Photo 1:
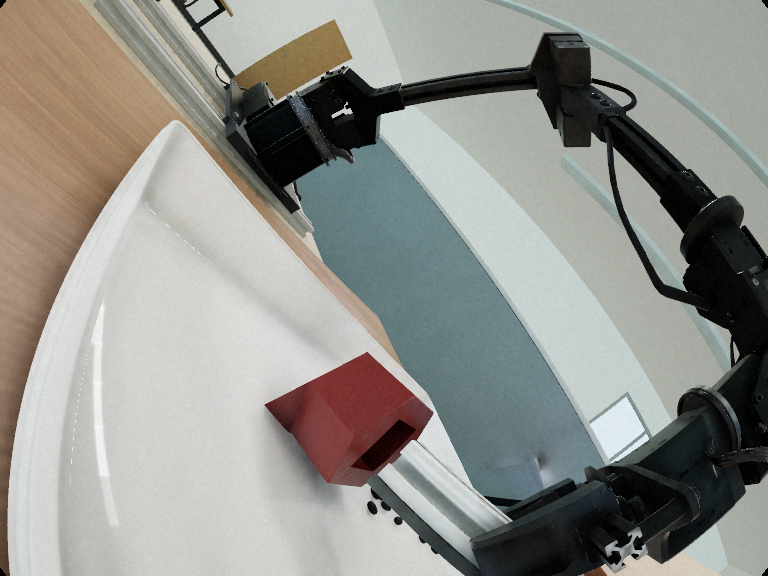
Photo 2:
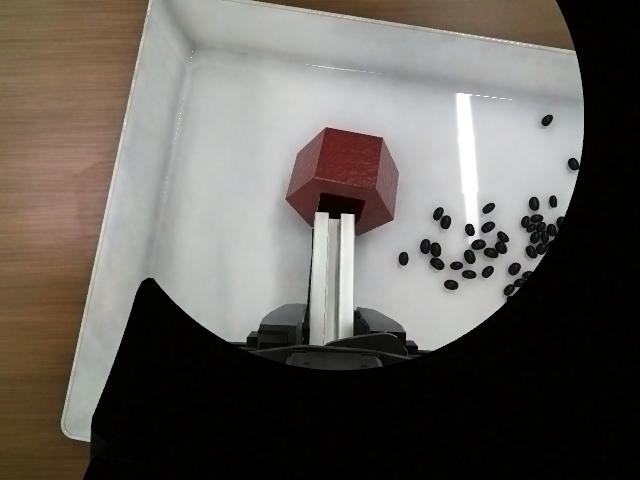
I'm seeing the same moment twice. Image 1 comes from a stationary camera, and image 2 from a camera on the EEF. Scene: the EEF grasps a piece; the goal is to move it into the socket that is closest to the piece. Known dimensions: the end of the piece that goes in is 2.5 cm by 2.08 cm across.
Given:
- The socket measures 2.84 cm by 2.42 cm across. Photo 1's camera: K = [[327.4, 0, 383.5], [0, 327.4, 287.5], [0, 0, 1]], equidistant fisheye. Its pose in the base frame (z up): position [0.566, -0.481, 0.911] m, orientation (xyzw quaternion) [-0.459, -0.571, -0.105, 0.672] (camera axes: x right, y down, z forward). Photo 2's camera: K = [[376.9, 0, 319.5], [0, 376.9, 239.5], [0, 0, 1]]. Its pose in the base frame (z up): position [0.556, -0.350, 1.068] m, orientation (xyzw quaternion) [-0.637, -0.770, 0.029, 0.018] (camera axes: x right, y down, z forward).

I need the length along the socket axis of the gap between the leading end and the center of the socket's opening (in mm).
8.2 mm
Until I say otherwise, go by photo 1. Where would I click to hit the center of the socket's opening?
(385, 447)
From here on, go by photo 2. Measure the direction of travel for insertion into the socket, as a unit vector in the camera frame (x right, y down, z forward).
[0.18, -0.88, 0.43]
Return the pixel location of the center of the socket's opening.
(339, 210)
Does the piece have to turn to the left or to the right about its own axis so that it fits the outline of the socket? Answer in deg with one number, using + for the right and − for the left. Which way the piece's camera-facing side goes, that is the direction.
1
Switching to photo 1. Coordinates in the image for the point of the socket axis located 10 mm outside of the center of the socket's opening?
(400, 463)
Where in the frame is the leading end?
(395, 460)
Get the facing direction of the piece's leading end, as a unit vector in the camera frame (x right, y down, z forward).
[-0.67, -0.51, 0.54]
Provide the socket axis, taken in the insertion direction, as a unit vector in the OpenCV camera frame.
[-0.62, -0.43, 0.65]
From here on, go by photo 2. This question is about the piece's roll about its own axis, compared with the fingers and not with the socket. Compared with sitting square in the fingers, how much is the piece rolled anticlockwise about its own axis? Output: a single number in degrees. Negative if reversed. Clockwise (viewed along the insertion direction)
-2
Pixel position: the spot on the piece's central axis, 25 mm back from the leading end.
(330, 267)
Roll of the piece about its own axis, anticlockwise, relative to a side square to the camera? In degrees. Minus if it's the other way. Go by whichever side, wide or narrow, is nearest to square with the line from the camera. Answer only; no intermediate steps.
-3
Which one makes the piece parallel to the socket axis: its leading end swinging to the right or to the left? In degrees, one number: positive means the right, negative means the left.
8
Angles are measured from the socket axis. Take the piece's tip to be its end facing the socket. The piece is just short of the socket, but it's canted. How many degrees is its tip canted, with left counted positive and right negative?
+8°
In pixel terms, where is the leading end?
(332, 223)
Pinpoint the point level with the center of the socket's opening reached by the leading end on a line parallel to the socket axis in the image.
(334, 210)
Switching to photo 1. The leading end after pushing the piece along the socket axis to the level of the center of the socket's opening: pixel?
(382, 447)
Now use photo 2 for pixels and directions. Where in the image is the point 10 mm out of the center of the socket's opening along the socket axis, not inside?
(336, 226)
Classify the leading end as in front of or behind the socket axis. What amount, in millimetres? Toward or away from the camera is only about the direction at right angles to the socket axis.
Behind, 0.5 mm
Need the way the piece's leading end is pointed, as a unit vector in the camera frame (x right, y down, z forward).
[0.04, -0.90, 0.42]
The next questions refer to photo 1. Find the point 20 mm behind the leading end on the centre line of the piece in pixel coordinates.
(429, 493)
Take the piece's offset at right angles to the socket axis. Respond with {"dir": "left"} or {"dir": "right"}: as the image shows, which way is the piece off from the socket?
{"dir": "left"}
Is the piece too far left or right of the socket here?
left
